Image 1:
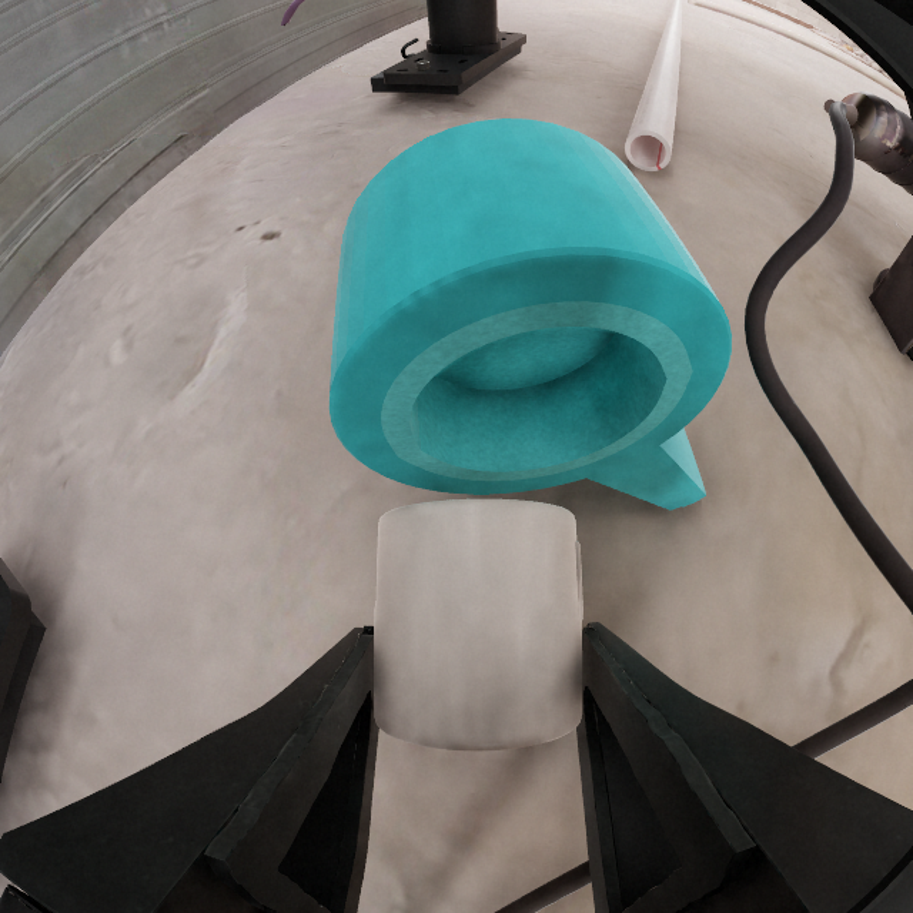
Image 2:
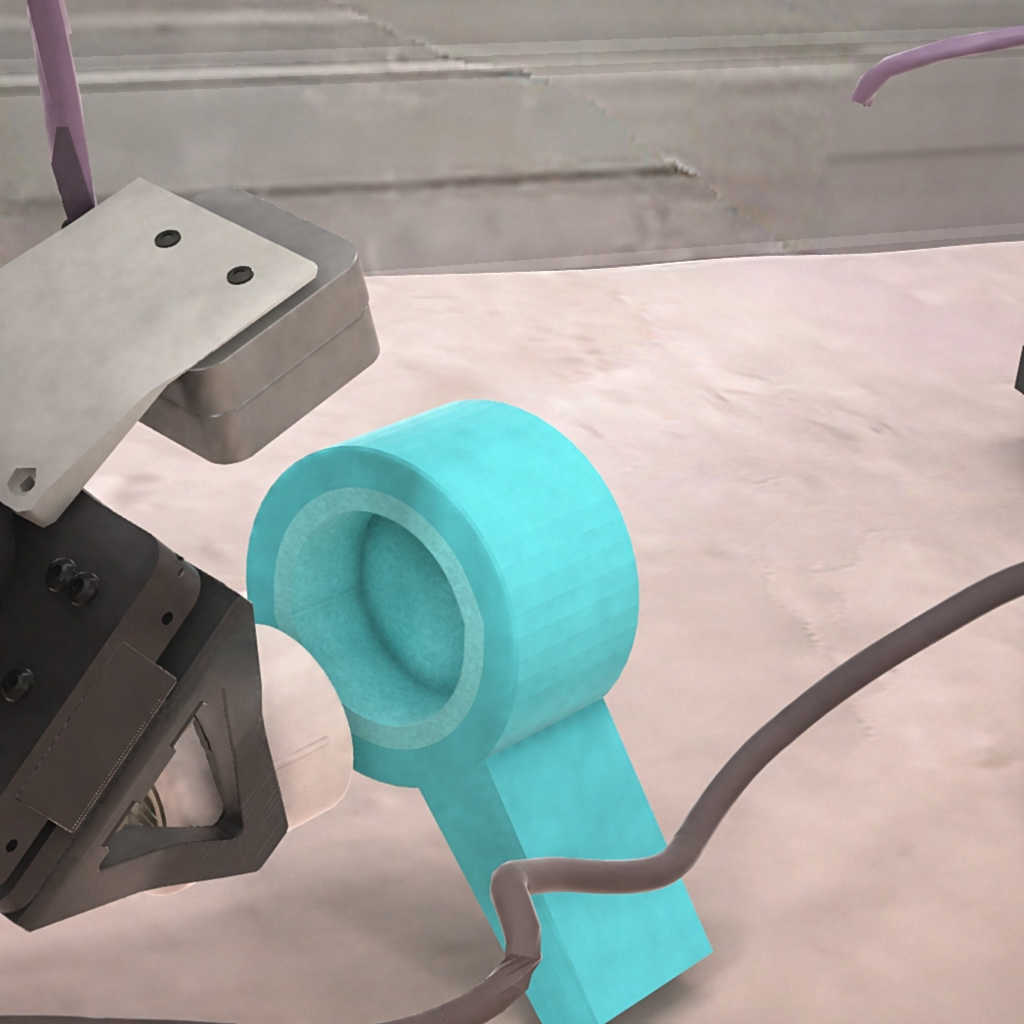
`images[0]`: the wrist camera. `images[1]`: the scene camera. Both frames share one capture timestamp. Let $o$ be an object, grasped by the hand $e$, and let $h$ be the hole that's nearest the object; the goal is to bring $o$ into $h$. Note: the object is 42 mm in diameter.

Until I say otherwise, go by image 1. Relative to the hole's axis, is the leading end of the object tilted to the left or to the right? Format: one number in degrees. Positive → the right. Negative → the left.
+7
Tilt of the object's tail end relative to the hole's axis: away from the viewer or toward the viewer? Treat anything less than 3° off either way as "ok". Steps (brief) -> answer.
If it were straight, the object would be seen about 72° from end-on
It's seen about 79° from end-on
Its tail end leans 79 - 72 = 7° away from the viewer, so its leading end points toward the viewer
Answer: away
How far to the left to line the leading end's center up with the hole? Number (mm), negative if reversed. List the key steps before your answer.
Leading end at x=476, y=520, hole at x=540, y=415
Gap along the axis ≈ 9.4 mm
Pushed straight in, it lands at x=471, y=479
Its miss has a component of 78.4 px to the left
Scale that way ≈ 5.07 px/mm
Offset = 78.4 / 5.07 = 15.5 mm
Answer: -15.5
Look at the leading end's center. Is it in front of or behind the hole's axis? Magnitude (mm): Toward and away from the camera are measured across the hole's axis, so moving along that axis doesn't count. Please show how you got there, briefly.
Image 1: leading end at x=476, y=520, hole at x=540, y=415
Image 2: leading end at x=287, y=716, hole at x=376, y=619
Let g be the gap along the axis, d the offset away from image 1's camera, and s the offset to the right in image 1
s ≈ -15.5 mm
In image 1 it looks 18.6 mm out along the axis: 0.87 g + 0.5 d + 0.06 s = 18.6
In image 2 it looks 10.9 mm across the axis (down is positive): 0.85 d + 0.53 s = 10.9
Solving: g = 9.5 mm, d = 22.5 mm
Answer: 22.5 mm behind
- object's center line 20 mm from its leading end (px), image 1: x=477, y=614
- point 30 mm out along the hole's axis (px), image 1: x=575, y=585
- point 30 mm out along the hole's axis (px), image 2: x=276, y=663
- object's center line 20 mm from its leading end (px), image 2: x=212, y=754
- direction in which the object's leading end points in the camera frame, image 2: [0.70, -0.33, 0.63]
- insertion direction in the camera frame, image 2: [0.61, -0.26, 0.75]
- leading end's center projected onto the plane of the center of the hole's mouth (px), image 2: x=317, y=702
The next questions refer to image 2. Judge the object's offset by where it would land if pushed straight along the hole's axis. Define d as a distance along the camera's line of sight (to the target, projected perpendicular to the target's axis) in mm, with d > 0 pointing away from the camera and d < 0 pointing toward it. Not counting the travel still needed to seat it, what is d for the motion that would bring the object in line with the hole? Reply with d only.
-25.3
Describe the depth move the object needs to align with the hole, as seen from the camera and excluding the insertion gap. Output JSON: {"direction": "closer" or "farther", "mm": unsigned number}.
{"direction": "closer", "mm": 25.3}
